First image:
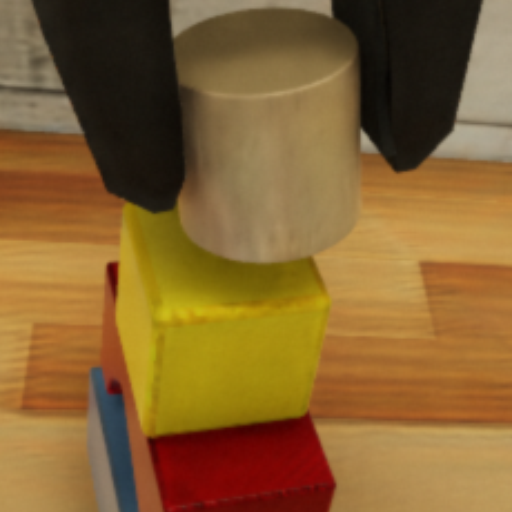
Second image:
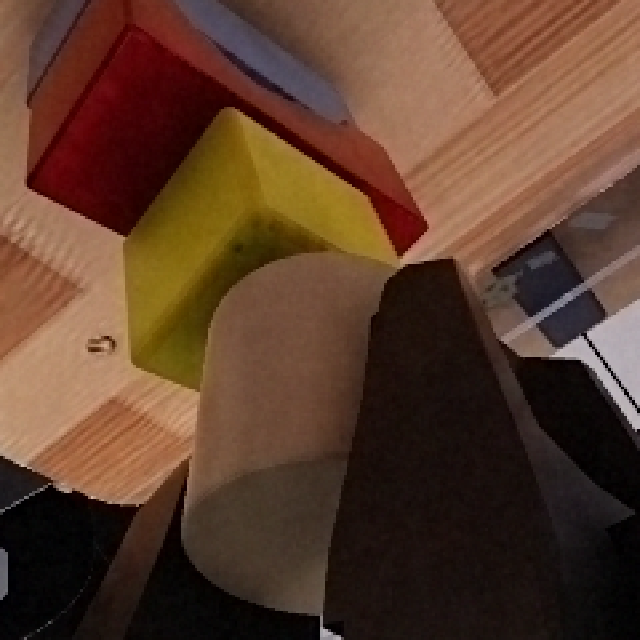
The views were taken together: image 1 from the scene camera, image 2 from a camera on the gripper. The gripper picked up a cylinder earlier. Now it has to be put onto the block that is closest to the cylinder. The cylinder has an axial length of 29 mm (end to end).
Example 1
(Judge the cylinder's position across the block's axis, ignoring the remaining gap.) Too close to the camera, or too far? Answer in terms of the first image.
Too far.
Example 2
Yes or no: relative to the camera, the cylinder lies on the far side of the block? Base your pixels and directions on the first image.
Yes
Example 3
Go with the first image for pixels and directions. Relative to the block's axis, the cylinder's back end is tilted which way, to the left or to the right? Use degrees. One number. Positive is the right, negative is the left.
-10.6
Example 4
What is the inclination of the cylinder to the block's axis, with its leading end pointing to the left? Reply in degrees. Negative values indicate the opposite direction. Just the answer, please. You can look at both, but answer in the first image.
-10.6
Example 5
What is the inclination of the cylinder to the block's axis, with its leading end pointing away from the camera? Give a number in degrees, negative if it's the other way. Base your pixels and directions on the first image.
-6.1
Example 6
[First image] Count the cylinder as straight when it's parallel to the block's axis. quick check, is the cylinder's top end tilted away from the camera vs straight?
yes
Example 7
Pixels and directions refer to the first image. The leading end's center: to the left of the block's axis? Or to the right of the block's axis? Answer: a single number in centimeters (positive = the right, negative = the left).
0.66
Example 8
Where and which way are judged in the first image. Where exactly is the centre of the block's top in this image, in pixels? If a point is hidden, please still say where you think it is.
x=224, y=246
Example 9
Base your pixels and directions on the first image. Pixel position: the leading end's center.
x=271, y=211
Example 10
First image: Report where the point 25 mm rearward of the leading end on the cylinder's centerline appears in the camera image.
x=261, y=71
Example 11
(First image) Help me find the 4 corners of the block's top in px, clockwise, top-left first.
x=121, y=197, x=283, y=183, x=334, y=298, x=155, y=319
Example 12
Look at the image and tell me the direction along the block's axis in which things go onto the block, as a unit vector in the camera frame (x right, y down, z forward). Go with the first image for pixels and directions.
[-0.15, 0.76, 0.64]
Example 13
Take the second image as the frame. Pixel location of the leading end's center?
x=326, y=344
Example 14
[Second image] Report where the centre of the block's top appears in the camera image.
x=278, y=339
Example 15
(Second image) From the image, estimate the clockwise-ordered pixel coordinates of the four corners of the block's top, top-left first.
x=255, y=213, x=424, y=307, x=296, y=435, x=126, y=372
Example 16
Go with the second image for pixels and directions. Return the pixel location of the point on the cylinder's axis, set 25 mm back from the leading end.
x=330, y=514
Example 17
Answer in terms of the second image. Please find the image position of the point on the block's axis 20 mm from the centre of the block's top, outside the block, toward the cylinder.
x=310, y=454
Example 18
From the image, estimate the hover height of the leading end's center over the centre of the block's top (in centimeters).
0.73 cm
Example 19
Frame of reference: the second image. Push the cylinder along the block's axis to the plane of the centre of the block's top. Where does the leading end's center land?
x=314, y=306
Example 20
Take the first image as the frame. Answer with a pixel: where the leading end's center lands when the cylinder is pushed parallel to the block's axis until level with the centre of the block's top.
x=265, y=245
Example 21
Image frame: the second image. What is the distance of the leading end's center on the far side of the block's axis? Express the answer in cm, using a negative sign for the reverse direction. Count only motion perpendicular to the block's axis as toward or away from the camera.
-0.37
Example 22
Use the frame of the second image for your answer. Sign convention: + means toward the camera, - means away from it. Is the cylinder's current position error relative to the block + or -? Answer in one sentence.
The error is +.
